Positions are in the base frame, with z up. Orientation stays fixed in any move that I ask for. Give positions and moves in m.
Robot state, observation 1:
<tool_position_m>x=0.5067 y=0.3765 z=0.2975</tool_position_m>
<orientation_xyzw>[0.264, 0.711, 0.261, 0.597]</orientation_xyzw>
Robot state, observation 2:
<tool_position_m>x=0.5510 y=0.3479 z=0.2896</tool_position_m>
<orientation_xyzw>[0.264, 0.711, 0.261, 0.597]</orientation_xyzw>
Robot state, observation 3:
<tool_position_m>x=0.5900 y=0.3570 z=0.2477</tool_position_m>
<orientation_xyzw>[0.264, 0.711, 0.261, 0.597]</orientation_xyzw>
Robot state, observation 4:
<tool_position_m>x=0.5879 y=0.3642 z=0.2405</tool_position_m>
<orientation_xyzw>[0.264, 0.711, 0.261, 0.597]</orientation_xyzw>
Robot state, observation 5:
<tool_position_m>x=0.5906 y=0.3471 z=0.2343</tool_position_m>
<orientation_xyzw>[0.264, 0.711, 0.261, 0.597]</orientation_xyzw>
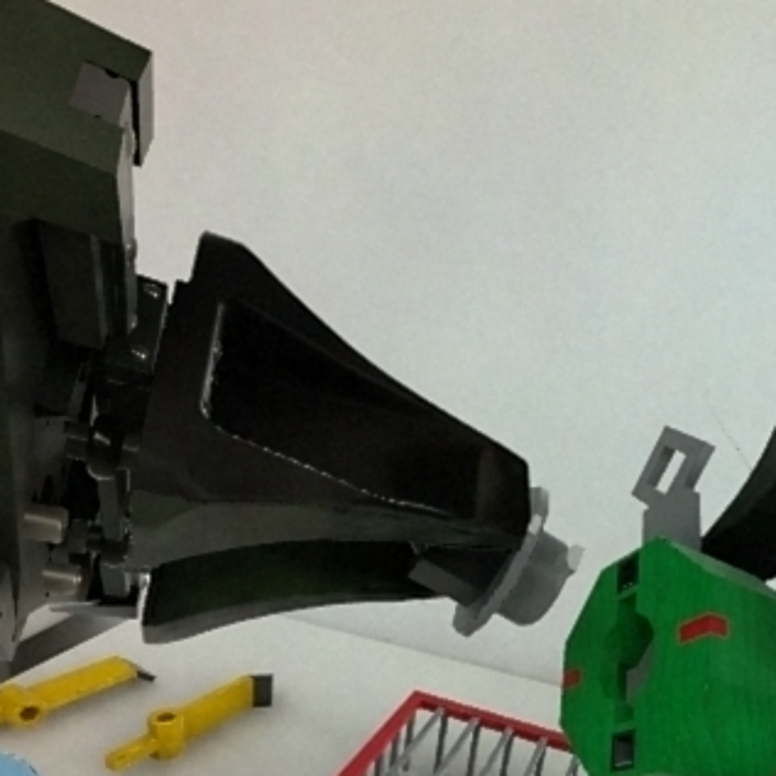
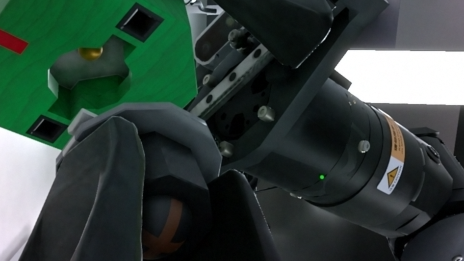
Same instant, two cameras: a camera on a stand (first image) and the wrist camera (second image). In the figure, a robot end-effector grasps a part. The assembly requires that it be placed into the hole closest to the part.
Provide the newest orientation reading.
[0.264, 0.711, 0.261, 0.597]

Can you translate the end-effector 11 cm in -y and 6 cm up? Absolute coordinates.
x=0.5906 y=0.2371 z=0.2943

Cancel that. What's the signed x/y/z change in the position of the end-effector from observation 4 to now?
x=0.0027 y=-0.0171 z=-0.0062
